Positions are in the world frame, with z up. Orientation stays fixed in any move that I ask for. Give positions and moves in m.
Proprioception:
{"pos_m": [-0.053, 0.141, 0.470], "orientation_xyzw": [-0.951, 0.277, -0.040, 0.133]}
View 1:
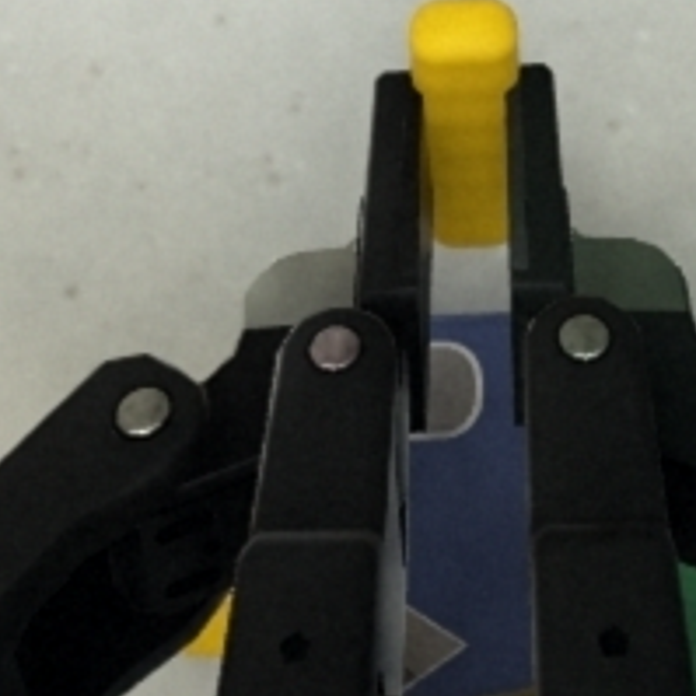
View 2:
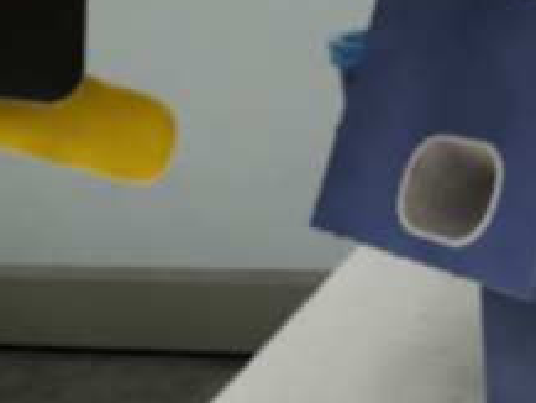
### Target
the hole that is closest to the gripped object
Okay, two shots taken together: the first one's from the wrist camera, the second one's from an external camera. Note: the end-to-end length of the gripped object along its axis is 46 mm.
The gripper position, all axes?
[-0.053, 0.141, 0.470]
